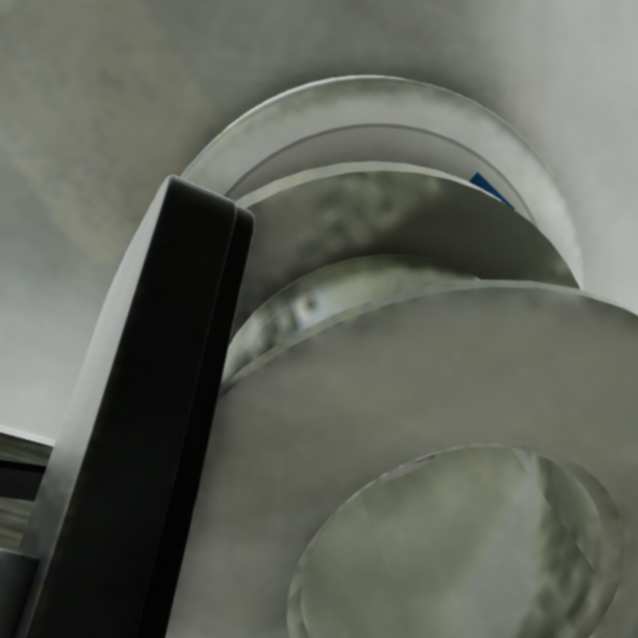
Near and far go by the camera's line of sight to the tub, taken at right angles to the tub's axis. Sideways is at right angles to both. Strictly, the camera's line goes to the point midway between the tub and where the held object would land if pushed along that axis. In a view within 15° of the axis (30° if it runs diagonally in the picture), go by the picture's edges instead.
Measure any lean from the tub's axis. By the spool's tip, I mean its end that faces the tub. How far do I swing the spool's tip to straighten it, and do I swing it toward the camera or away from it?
7°, away from the camera
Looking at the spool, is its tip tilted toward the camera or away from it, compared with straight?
toward
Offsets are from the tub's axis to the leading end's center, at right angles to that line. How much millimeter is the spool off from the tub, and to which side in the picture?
4.7 mm to the left
